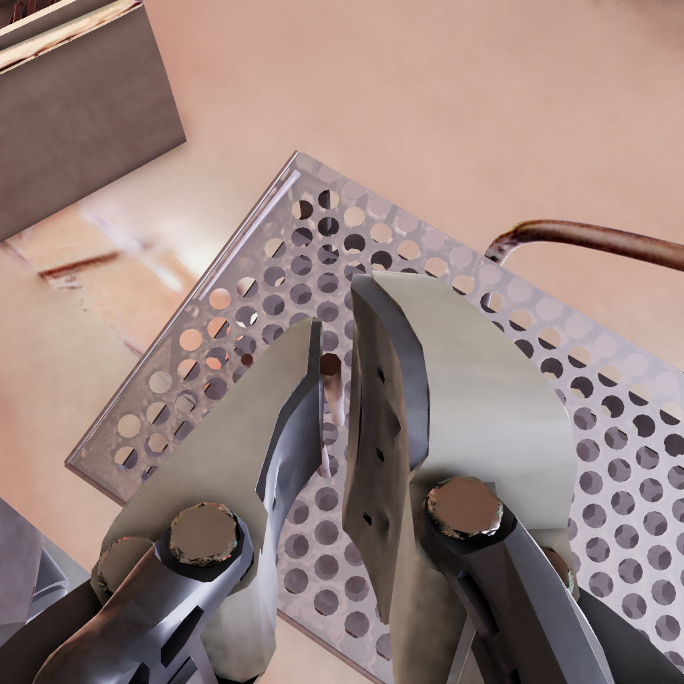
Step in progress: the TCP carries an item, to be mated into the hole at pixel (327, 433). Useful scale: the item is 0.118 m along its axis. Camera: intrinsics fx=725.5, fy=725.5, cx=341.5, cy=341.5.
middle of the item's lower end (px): (339, 421)
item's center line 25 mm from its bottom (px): (338, 415)
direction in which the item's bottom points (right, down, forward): [0.01, 0.18, 0.98]

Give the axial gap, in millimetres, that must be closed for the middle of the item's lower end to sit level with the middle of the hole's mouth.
Hard to tell from nearly end-on: probably 7 to 33 mm. A side view would help.
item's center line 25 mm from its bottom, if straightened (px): (338, 407)
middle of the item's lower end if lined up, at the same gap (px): (325, 422)
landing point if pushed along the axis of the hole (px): (339, 433)

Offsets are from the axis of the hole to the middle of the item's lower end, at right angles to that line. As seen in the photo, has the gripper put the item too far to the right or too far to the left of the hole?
It has put it too far to the right.

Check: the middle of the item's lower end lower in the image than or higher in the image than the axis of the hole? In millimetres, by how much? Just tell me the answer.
0.2 mm higher

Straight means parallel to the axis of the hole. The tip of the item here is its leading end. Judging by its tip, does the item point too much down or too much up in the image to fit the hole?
up

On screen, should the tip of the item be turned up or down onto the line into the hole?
down
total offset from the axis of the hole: 4.3 mm
